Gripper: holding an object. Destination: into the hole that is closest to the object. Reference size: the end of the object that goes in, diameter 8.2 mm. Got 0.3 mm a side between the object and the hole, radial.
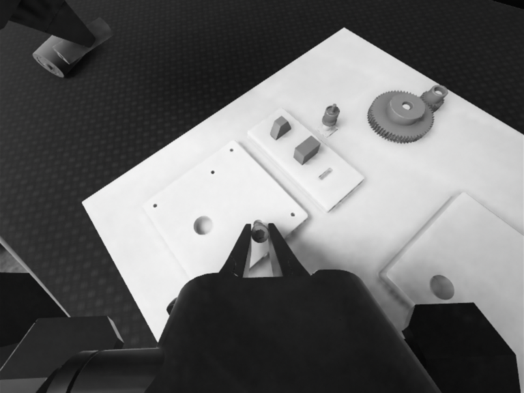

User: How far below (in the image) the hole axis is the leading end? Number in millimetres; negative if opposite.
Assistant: +2.9
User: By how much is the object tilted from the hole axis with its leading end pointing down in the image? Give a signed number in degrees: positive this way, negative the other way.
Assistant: -24
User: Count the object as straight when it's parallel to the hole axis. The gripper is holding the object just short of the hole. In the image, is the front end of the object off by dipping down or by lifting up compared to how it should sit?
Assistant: up
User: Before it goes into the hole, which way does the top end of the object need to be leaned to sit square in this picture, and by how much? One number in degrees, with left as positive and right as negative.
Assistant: 5°
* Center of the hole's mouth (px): (258, 224)
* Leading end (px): (258, 226)
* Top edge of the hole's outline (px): (258, 219)
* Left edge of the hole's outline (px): (253, 224)
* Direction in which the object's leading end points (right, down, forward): [-0.04, -0.05, 1.00]
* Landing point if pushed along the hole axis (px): (259, 227)
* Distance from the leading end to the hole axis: 3.0 mm
